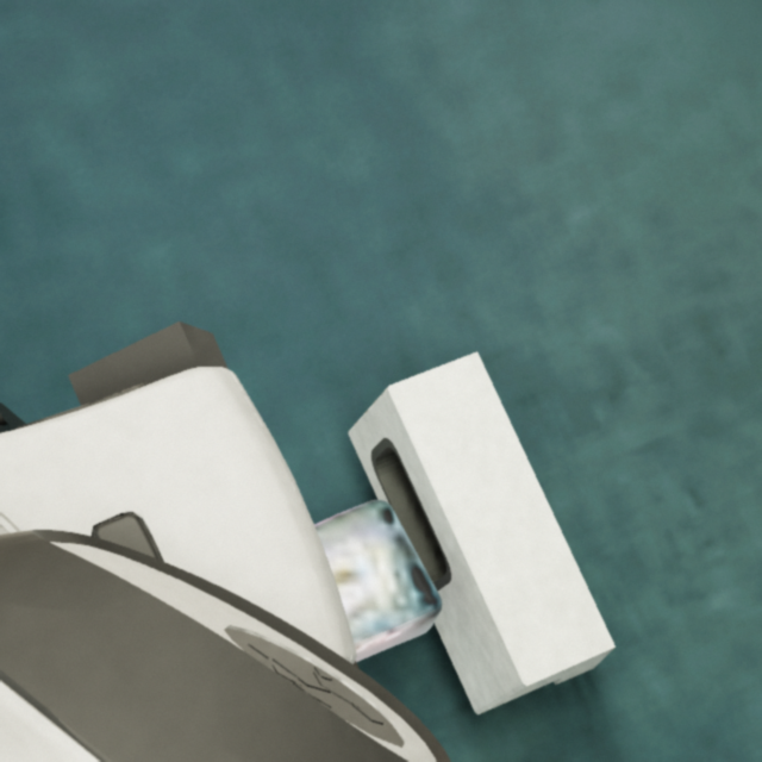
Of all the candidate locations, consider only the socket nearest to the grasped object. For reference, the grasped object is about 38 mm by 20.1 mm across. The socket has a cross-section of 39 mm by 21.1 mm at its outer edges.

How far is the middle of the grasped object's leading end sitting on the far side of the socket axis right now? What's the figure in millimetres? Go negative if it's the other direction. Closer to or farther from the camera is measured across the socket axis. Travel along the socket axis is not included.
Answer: -6
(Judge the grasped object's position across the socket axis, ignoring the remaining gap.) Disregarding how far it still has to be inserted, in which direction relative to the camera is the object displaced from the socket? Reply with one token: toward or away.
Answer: toward
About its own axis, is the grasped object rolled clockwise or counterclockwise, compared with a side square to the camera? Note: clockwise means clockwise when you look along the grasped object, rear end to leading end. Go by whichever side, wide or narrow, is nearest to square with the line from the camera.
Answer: Counterclockwise
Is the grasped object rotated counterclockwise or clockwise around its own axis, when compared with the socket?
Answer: Counterclockwise
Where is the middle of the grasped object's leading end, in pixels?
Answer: [412, 560]
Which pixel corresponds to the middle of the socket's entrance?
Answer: [410, 515]
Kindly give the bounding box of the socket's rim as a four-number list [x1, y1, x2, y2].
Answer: [372, 442, 450, 586]
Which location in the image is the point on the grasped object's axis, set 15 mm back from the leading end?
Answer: [365, 580]
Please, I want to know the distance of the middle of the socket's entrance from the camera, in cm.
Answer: 69.6 cm
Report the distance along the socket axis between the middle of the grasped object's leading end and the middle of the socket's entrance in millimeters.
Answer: 6 mm
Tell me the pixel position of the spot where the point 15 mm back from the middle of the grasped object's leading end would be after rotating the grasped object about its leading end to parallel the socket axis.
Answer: [364, 579]
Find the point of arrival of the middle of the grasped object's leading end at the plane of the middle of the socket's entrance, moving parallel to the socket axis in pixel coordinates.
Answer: [432, 551]
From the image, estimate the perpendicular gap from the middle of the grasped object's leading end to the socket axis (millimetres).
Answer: 13 mm
